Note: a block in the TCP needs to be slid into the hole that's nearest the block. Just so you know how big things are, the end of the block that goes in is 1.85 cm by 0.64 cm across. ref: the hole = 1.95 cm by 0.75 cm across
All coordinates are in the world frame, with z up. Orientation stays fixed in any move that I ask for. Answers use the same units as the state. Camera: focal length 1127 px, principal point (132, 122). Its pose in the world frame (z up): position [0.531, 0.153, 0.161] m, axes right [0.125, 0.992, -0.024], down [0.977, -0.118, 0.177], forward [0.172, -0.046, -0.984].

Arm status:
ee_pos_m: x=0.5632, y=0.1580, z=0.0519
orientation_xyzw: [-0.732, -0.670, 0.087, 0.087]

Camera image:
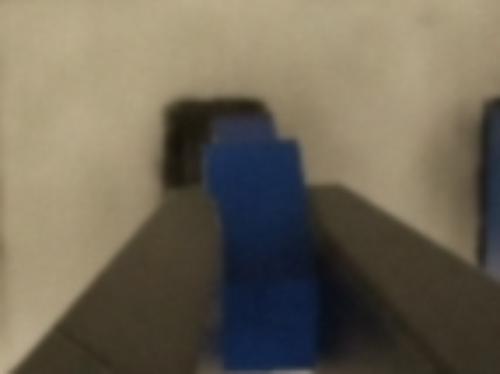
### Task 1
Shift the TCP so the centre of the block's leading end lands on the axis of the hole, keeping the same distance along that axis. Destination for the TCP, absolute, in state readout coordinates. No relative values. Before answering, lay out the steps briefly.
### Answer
Now at x=0.5632, y=0.1580, z=0.0519
Move by x=0.0023, y=-0.0031, z=0.0000
x: 0.5632 + 0.0023 = 0.5655
y: 0.1580 - 0.0031 = 0.1549
z: 0.0519 + 0.0000 = 0.0519
Final answer: x=0.5655, y=0.1549, z=0.0519
